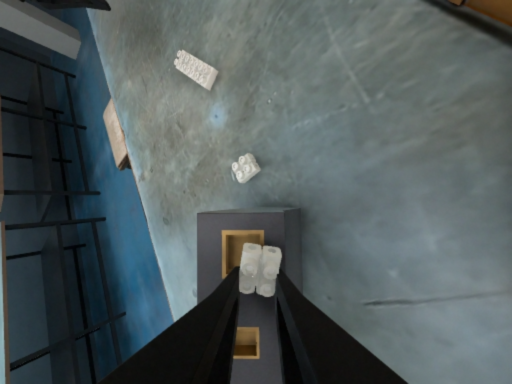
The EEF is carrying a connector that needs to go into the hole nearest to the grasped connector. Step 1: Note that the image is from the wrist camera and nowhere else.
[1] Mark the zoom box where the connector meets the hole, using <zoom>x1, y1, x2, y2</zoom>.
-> <zoom>200, 170, 330, 300</zoom>
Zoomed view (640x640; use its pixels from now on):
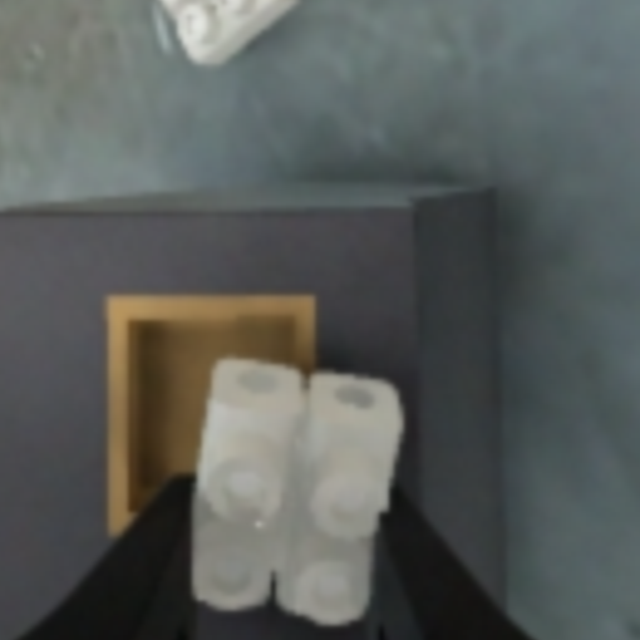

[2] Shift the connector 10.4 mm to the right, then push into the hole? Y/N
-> No. That move goes the wrong way. Swing the connector's back end 4° to the left and 15° nearer to the camera, pivoting on its leading end. Twist it 10° anticlockwise, as seen from its back end. Move the connector 10.4 mm to the left. Then guide it straight in.
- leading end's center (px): x=289, y=459
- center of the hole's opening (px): x=212, y=414
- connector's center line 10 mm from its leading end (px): x=289, y=513
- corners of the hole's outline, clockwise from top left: x=126, y=318, x=296, y=317, x=298, y=512, x=127, y=513
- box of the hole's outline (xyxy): [126, 317, 298, 513]
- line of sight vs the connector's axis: 33°
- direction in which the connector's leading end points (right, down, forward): [0.02, -0.22, 0.98]
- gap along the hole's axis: 9.5 mm
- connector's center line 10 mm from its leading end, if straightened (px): x=287, y=490
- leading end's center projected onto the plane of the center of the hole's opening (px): x=290, y=434
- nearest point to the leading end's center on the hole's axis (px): x=204, y=437
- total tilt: 15°
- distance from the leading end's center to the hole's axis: 10.4 mm
